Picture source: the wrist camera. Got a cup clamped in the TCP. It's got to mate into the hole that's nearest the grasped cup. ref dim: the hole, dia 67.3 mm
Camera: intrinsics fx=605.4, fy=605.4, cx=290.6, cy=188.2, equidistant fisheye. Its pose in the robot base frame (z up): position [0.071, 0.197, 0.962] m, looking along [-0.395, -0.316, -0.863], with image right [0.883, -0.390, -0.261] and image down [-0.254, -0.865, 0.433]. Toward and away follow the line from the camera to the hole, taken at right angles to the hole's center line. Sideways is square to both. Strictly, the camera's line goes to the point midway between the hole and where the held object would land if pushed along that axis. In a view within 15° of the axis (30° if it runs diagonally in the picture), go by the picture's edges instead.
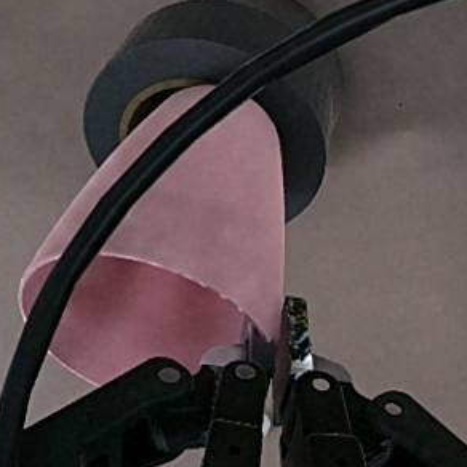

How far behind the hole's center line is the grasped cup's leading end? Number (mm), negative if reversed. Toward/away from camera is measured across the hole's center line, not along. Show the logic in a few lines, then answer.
Leading end at (216, 137), hole at (199, 151)
Gap along the axis ≈ 4.0 mm
Pushed straight in, it lands at (218, 131)
Its miss has a component of 25.0 px toward the viewer
Scale that way ≈ 1.76 px/mm
Offset = 25.0 / 1.76 = 14.2 mm
Final answer: -14.2
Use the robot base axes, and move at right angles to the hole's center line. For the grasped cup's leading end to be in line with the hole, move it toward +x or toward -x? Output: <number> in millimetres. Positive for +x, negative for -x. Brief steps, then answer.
Move to the right ≈ -4.7 mm, along [0.66, -0.72, -0.22]
Move away from the viewer ≈ 14.2 mm, along [-0.75, -0.63, -0.19]
x: -4.7 × 0.66 + 14.2 × -0.75 = -13.8 mm
Final answer: -13.8
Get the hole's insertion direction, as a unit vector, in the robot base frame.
[0.00, 0.29, -0.96]
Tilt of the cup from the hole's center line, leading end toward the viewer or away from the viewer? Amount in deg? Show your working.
If it were straight, the cup would be seen about 40° from end-on
It's seen about 39° from end-on
Its back end leans 40 - 39 = 1° toward the viewer, so its leading end points away from the viewer
Final answer: 1° away
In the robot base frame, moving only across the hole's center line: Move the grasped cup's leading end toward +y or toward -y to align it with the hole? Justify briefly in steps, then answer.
Move to the right ≈ -4.7 mm, along [0.66, -0.72, -0.22]
Move away from the viewer ≈ 14.2 mm, along [-0.75, -0.63, -0.19]
y: -4.7 × -0.72 + 14.2 × -0.63 = -5.6 mm
Final answer: -y
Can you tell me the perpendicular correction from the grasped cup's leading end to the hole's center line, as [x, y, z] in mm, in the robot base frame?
[-13.8, -5.6, -1.7]
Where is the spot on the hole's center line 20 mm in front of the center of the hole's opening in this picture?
(187, 181)
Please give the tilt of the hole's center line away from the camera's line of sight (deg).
42
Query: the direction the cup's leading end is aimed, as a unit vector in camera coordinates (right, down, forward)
[0.13, -0.65, 0.75]
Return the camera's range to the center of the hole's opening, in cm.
26.6 cm
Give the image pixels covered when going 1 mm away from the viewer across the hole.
1.7
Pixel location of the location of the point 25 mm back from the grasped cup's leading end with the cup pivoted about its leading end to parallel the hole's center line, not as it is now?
(201, 176)
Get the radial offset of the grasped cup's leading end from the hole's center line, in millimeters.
15.0
